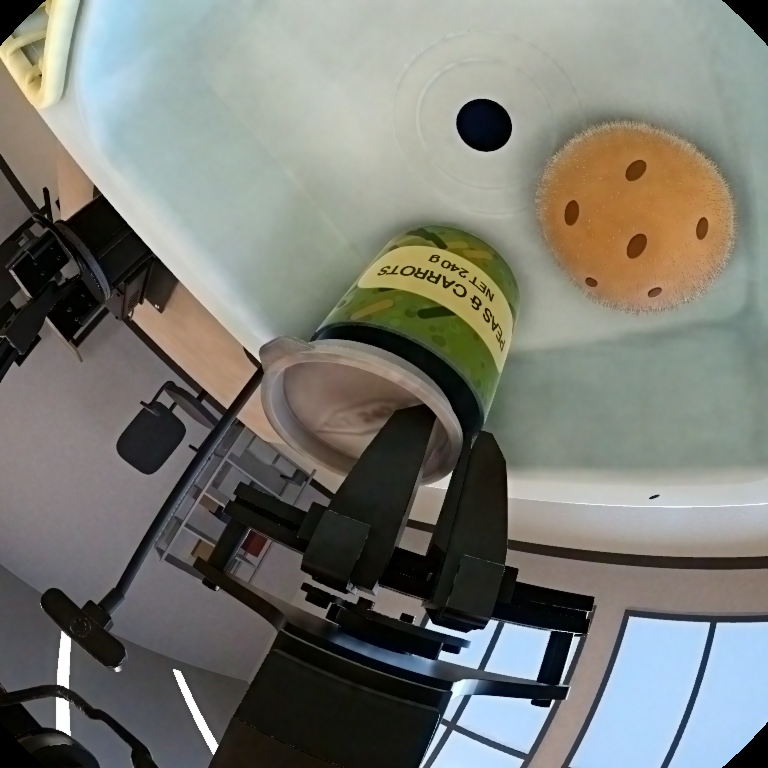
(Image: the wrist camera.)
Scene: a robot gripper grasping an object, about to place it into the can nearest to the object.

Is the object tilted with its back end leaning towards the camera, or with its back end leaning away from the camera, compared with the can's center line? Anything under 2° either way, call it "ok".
Towards
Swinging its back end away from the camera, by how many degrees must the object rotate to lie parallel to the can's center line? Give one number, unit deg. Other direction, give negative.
11
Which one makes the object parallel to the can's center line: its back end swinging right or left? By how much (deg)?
7° left
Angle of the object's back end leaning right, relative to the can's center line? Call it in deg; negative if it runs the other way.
7
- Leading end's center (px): (364,411)
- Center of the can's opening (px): (390,394)
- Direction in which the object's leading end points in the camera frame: [0.26, -0.71, 0.65]
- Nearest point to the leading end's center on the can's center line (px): (378,417)
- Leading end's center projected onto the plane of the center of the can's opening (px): (377,388)
